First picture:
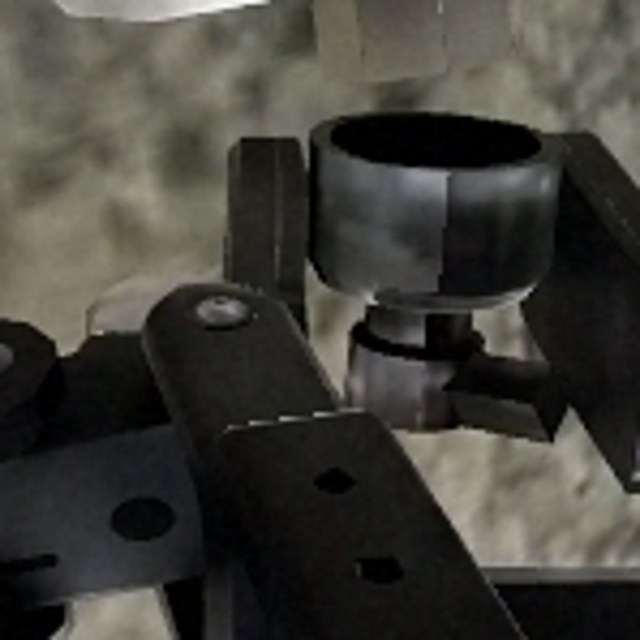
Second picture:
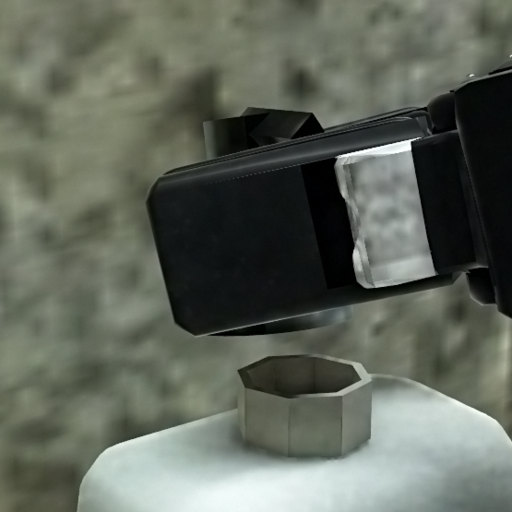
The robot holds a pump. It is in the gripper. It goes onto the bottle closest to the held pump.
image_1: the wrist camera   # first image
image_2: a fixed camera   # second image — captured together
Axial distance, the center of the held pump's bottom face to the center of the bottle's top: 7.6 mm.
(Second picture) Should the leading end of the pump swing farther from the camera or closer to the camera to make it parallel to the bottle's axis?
farther
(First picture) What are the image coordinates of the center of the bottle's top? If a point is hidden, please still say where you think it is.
x=424, y=64
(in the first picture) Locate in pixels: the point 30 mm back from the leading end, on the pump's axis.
x=410, y=402
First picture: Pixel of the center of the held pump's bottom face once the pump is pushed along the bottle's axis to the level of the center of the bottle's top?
x=425, y=59
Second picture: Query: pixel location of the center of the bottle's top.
x=303, y=375
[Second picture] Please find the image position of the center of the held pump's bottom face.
x=272, y=326
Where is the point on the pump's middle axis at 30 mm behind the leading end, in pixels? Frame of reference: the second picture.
x=247, y=118
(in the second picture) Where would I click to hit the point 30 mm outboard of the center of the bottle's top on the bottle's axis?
x=305, y=173
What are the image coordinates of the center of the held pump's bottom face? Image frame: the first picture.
x=435, y=134
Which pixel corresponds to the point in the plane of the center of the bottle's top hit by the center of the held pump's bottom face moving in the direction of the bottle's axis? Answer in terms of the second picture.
x=271, y=375
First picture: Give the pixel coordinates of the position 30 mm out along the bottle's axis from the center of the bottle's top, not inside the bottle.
x=465, y=359
